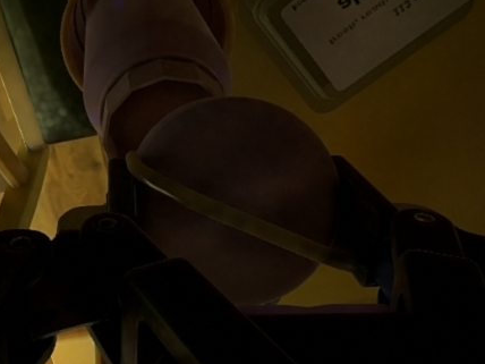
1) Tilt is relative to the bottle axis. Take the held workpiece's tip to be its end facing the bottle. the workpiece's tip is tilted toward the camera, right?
no
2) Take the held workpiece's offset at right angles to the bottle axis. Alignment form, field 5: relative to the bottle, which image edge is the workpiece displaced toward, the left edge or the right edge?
Right edge
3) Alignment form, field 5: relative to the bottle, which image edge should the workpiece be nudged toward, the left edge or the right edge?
Left edge
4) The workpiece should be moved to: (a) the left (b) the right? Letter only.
a
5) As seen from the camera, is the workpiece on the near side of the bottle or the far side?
near
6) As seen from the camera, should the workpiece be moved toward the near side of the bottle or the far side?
far
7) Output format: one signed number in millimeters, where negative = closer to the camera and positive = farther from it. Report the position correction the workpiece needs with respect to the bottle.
5
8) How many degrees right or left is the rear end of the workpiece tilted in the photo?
6° right.
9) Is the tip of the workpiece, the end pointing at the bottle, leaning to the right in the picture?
No
